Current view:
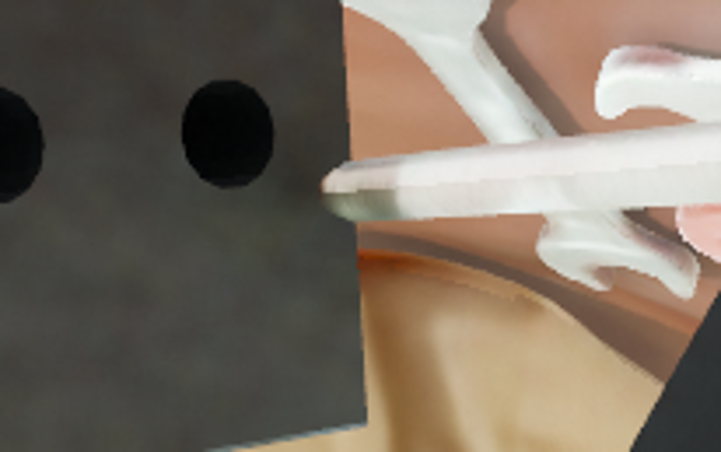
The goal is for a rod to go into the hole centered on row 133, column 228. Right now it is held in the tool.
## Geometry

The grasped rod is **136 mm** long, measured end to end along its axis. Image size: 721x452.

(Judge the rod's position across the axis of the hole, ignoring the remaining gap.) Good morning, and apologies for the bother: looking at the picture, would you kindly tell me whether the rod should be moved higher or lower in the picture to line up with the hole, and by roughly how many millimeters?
Higher, by 4.9 mm
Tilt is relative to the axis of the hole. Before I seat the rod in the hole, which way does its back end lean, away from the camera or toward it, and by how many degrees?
Toward the camera, by 13 degrees.
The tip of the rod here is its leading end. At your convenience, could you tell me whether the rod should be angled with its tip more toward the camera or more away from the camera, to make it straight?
Toward
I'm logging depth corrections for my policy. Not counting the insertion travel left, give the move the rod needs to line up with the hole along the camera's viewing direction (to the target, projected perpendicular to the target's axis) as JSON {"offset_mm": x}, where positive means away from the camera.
{"offset_mm": -8.3}
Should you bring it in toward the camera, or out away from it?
In toward the camera
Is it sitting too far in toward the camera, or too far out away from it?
Too far out away from it
